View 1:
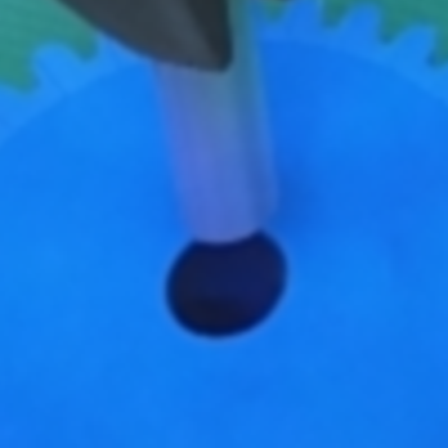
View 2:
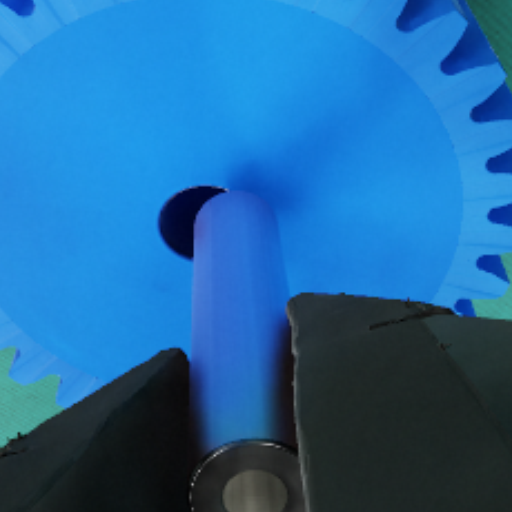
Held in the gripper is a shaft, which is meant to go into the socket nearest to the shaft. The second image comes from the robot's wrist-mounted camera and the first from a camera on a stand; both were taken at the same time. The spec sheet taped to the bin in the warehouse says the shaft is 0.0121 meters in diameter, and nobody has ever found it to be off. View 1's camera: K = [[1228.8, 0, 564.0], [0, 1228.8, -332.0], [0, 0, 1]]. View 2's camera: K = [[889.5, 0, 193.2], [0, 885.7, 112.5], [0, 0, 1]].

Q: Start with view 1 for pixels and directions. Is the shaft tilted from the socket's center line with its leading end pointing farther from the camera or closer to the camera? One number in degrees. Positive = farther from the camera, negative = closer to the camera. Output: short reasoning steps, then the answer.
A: Leading end at [231, 206]
10 mm back along its center line: [220, 146]
If it were straight, that would be at [229, 156]
The difference has a component of 11.7 px farther from the camera
At about 6.87 px/mm, that's 11.7 / 6.87 = 1.7 mm
Its tail end leans asin(1.7 / 10) = 10° that way, so its leading end points closer to the camera
Final answer: -10

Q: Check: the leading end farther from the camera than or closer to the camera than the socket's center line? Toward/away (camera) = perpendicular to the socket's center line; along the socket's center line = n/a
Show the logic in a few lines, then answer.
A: View 1: leading end at [231, 206], socket at [227, 279]
View 2: leading end at [236, 227], socket at [206, 225]
Let g be the gap along the axis, d the offset away from view 1's camera, and s the offset to the right in view 1
s ≈ 0.9 mm
In view 1 it looks 8.3 mm out along the axis: 0.53 g + 0.85 d = 8.3
In view 2 it looks 0.0 mm out along the axis: 0.6 g - 0.65 d + 0.47 s = 0.0
Solving: g = 5.9 mm, d = 6.1 mm
Final answer: Farther

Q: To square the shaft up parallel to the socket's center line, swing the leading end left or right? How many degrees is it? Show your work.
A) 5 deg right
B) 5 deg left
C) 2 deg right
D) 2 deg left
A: Leading end at [231, 206]
10 mm back along its center line: [220, 146]
If it were straight, that would be at [229, 156]
The difference has a component of 7.8 px left
At about 8.48 px/mm, that's 7.8 / 8.48 = 0.9 mm
Its tail end leans asin(0.9 / 10) = 5° that way, so its leading end points right
Final answer: B
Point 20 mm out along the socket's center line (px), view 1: [222, 179]
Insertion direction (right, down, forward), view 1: [-0.11, 0.85, 0.52]
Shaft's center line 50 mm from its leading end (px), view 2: [253, 471]
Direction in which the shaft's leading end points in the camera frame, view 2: [0.01, -0.32, 0.95]
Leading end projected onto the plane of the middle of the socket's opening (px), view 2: [236, 203]
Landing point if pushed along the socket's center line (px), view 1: [232, 234]

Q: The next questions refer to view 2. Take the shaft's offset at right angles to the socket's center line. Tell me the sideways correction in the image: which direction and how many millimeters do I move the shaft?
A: Left, 4.4 mm

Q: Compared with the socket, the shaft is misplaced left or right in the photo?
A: Right
